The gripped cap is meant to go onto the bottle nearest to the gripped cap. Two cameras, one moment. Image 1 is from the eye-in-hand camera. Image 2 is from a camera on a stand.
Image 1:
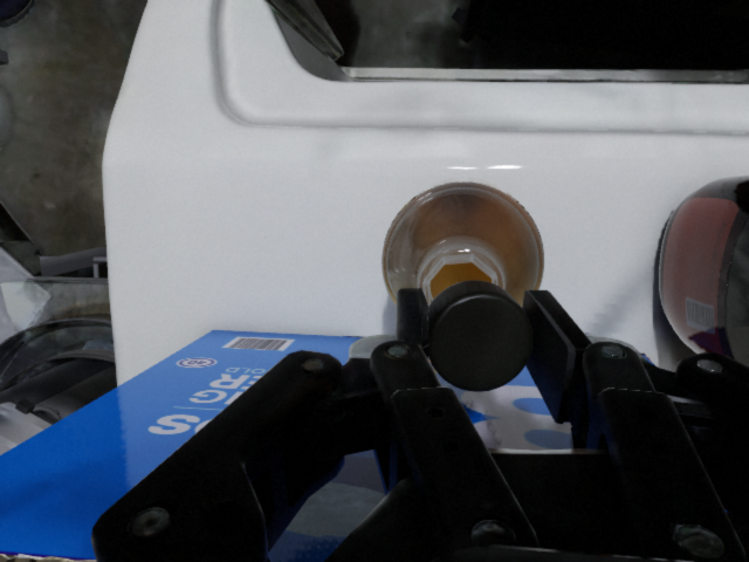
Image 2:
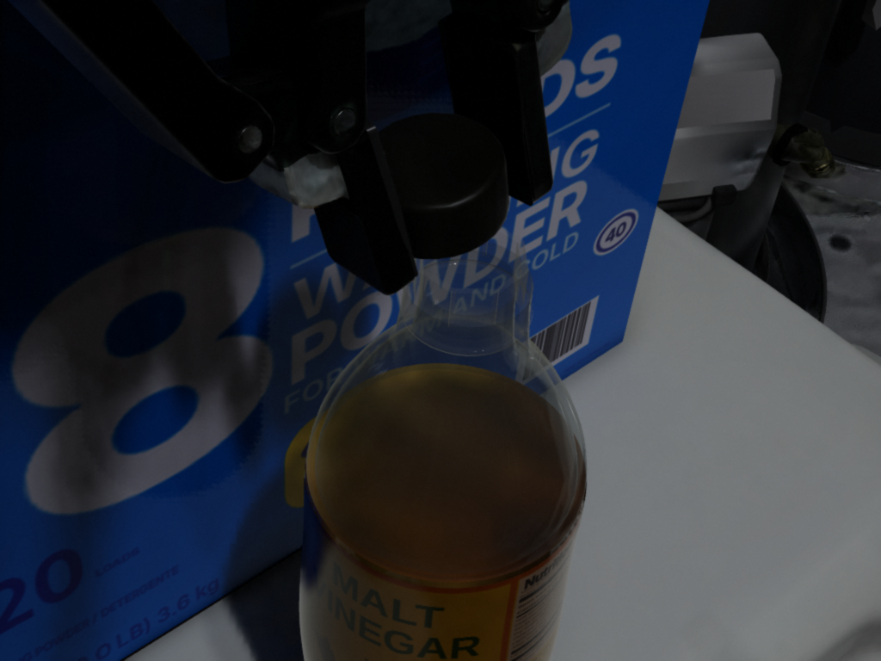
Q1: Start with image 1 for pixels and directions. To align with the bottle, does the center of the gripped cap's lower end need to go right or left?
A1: left
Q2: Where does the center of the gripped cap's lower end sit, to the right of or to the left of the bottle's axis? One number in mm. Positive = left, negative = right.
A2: -3.6
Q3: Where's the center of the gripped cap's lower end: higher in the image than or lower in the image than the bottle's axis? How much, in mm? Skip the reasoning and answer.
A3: 8.0 mm lower
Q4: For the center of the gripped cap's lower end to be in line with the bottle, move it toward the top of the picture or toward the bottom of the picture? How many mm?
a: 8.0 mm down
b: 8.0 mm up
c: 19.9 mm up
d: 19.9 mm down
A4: b
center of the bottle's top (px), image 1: x=461, y=296
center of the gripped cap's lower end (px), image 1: x=472, y=329
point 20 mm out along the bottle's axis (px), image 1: x=460, y=310
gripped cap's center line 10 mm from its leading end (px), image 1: x=478, y=340
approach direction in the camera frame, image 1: [0.16, -0.18, 0.97]
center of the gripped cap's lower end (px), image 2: x=435, y=206
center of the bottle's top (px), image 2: x=470, y=254
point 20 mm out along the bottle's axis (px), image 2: x=480, y=178
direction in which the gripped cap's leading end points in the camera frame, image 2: [0.07, 0.65, 0.76]
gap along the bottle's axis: 9.3 mm
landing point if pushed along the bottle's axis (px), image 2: x=432, y=241
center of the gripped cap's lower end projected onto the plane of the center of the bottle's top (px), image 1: x=472, y=321
